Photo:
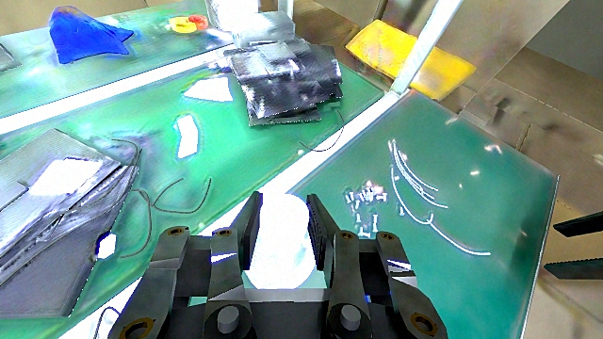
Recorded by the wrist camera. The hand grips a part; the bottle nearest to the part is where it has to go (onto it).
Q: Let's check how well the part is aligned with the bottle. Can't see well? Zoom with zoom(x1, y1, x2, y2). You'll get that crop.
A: zoom(230, 170, 330, 270)
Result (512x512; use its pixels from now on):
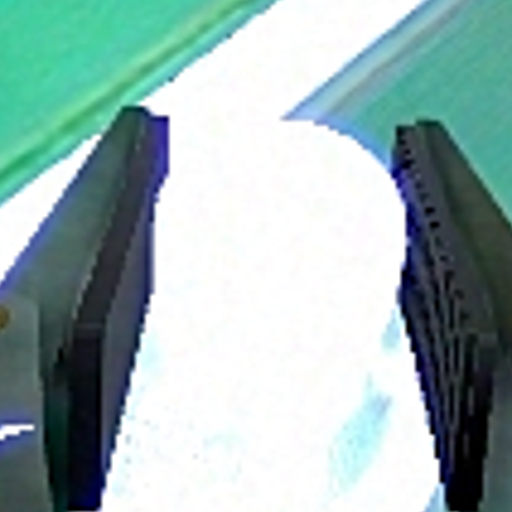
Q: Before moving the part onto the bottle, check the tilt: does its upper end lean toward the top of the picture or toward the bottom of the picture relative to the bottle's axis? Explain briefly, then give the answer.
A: Bottom at (276, 277)
10 mm back along its center line: (279, 241)
If it were straight, that would be at (279, 256)
The difference has a component of 15.9 px toward the top of the picture
At about 6.98 px/mm, that's 15.9 / 6.98 = 2.3 mm
Its upper end leans asin(2.3 / 10) = 13° that way, so its bottom points toward the bottom of the picture
Answer: Up
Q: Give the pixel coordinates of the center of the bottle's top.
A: (282, 323)
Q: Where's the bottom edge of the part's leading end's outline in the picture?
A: (271, 395)
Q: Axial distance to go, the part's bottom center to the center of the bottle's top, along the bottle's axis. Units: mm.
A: Unclear when looking along the axis: probably 10 to 30 mm. A look from the side would settle it.
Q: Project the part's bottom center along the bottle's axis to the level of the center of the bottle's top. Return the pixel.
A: (269, 321)
